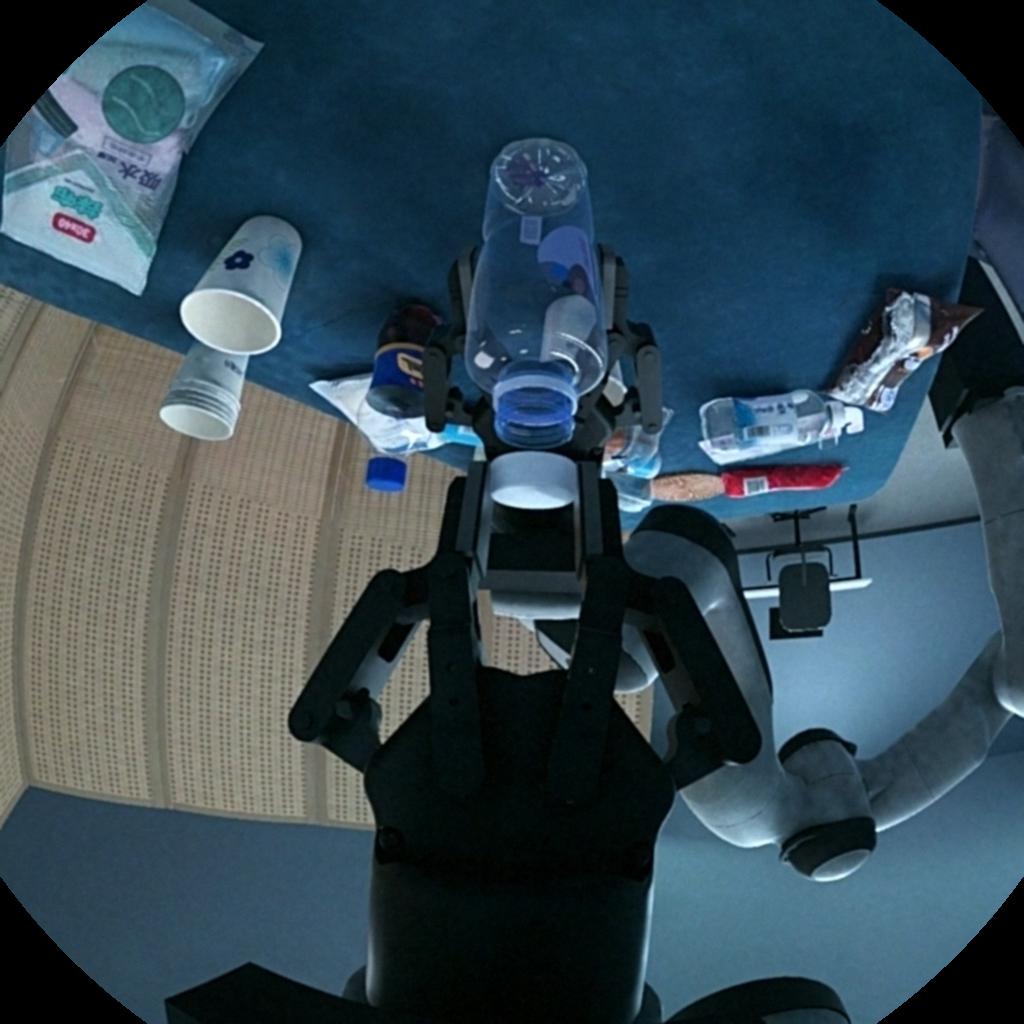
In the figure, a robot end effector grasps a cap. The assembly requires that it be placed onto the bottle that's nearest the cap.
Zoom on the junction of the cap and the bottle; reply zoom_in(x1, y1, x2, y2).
zoom_in(460, 410, 590, 540)
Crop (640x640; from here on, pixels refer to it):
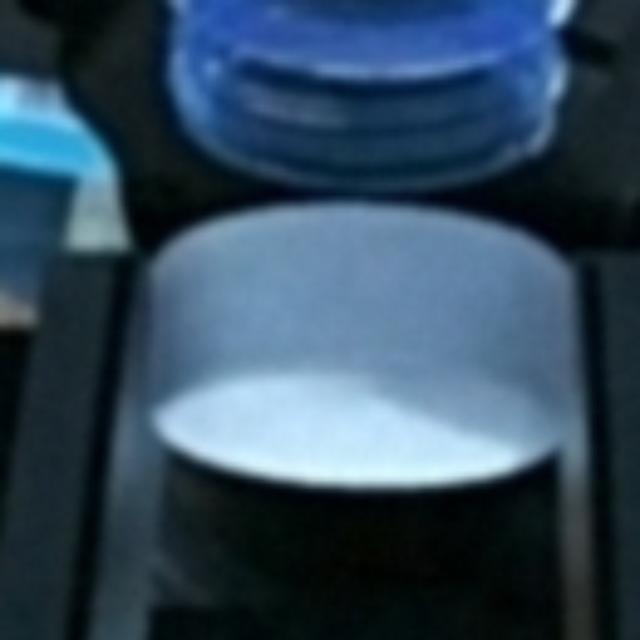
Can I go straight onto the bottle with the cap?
Not yet. Shift the cap 6.1 mm closer to the camera. Then guide it straight on.
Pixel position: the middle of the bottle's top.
(365, 118)
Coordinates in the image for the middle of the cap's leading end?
(363, 281)
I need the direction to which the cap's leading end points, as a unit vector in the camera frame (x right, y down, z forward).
[0.05, -0.97, 0.24]
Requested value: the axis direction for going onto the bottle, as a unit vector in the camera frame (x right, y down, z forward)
[0.04, -0.97, 0.26]
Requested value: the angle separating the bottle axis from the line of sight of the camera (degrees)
65
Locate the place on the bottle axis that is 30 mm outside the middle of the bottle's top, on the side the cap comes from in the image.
(353, 511)
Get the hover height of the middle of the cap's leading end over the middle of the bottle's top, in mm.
10.6
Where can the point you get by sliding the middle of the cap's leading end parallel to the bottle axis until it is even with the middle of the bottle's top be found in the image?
(367, 152)
